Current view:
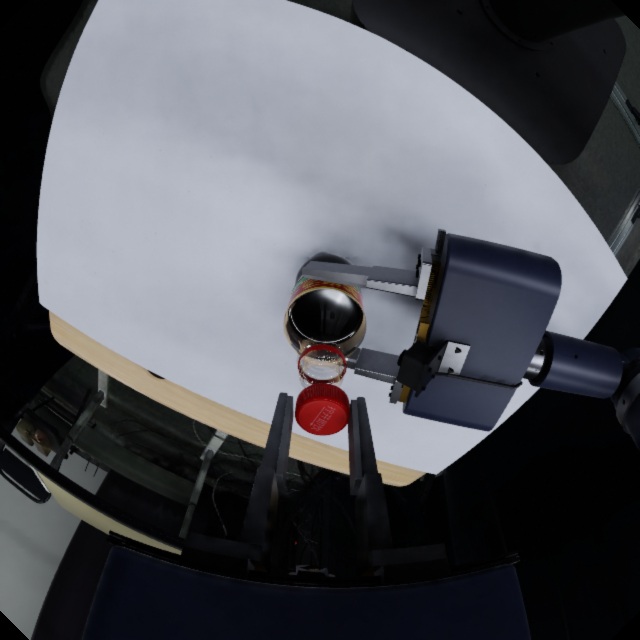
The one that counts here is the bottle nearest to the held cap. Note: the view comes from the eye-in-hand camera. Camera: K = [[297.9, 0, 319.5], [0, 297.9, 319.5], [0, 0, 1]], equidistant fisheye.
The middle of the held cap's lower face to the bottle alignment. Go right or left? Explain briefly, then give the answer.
Leading end at x=322, y=403, bottle at x=321, y=380
Gap along the axis ≈ 13.1 mm
Pushed straight on, it lands at x=323, y=387
Its miss has a component of 2.9 px right
Scale that way ≈ 1.69 px/mm
Offset = 2.9 / 1.69 = 1.7 mm
Final answer: Left
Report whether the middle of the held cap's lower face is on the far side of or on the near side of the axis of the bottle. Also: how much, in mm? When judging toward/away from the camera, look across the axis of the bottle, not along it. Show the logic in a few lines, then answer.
Leading end at x=322, y=403, bottle at x=321, y=380
Gap along the axis ≈ 13.1 mm
Pushed straight on, it lands at x=323, y=387
Its miss has a component of 6.9 px to the far side
Scale that way ≈ 1.22 px/mm
Offset = 6.9 / 1.22 = 5.7 mm
Final answer: Far side, 5.7 mm
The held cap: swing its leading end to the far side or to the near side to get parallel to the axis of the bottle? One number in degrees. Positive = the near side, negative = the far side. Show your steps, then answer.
Leading end at x=322, y=403
10 mm back along its center line: x=322, y=415
If it were straight, that would be at x=322, y=416
The difference has a component of 1.3 px to the near side
At about 1.19 px/mm, that's 1.3 / 1.19 = 1.1 mm
Its rear end leans asin(1.1 / 10) = 6° that way, so its leading end points to the far side
Final answer: +6
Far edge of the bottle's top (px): x=320, y=395
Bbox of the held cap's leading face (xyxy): [296, 382, 349, 422]
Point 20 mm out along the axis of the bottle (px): x=319, y=405
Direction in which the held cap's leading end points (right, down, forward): [0.03, -0.42, 0.91]
